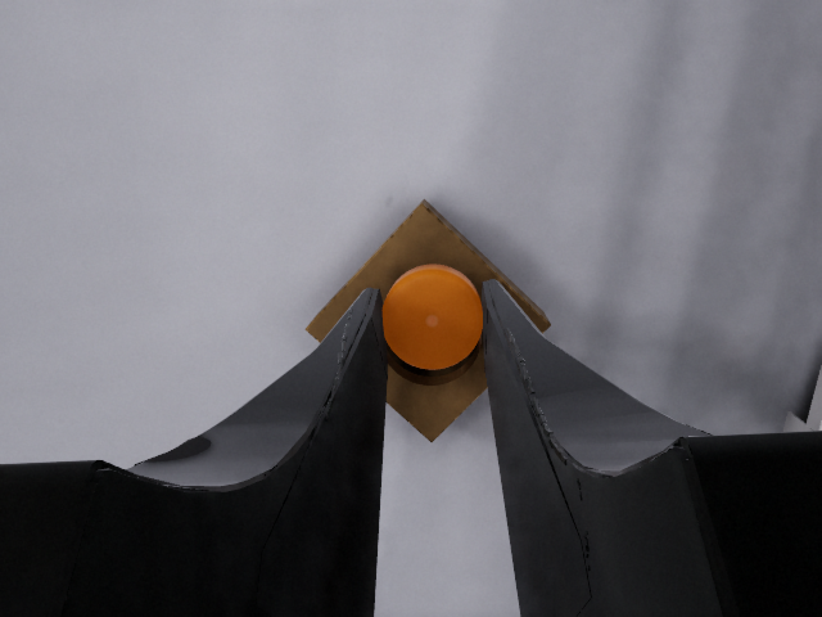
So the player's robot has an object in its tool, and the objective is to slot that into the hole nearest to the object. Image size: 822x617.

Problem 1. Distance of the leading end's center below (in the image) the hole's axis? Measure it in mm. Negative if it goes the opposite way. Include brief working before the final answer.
Leading end at (433, 312), hole at (430, 336)
Gap along the axis ≈ 4.7 mm
Pushed straight in, it lands at (433, 308)
Its miss has a component of 28.9 px up in the image
Scale that way ≈ 4.35 px/mm
Offset = 28.9 / 4.35 = 6.6 mm
Answer: -6.6
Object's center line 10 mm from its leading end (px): (431, 320)
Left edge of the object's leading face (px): (384, 312)
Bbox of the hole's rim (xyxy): [379, 286, 481, 385]
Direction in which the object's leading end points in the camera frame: [0.06, -0.15, 0.99]
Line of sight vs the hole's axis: 15°
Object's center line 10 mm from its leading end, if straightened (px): (432, 323)
